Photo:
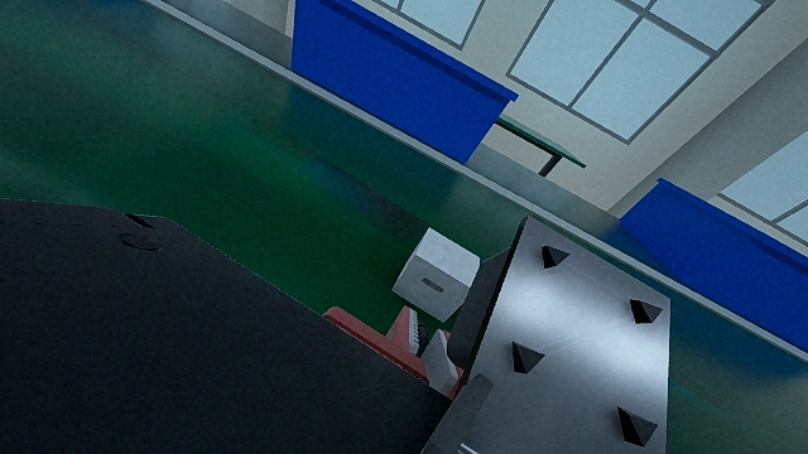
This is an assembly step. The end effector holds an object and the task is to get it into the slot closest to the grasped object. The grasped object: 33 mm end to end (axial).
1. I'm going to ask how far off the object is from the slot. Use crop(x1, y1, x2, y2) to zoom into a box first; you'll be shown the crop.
crop(360, 240, 490, 370)
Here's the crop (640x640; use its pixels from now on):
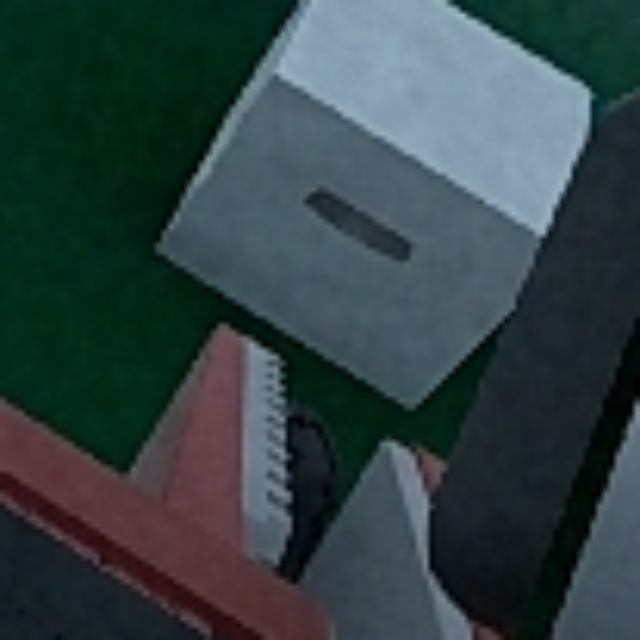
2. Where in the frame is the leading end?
[304, 403]
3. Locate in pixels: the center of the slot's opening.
[358, 226]
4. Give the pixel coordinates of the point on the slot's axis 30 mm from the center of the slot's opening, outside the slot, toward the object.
[298, 400]
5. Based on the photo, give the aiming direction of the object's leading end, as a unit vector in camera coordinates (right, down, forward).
[0.44, -0.66, 0.61]
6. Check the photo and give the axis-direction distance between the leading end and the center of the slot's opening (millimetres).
32.7 mm
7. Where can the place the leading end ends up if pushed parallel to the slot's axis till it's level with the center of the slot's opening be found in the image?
[369, 211]
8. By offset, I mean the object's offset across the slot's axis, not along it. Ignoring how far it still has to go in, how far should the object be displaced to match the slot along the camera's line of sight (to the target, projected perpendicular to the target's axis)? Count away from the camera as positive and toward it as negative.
+3.2 mm
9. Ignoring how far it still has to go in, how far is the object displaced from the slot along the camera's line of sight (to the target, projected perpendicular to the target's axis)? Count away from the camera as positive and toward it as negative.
-3.2 mm
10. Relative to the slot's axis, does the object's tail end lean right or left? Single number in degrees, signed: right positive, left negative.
-5
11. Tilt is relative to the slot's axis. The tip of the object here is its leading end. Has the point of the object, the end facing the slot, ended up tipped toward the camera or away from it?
Toward the camera
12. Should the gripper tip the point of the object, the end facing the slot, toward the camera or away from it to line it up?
Away from it
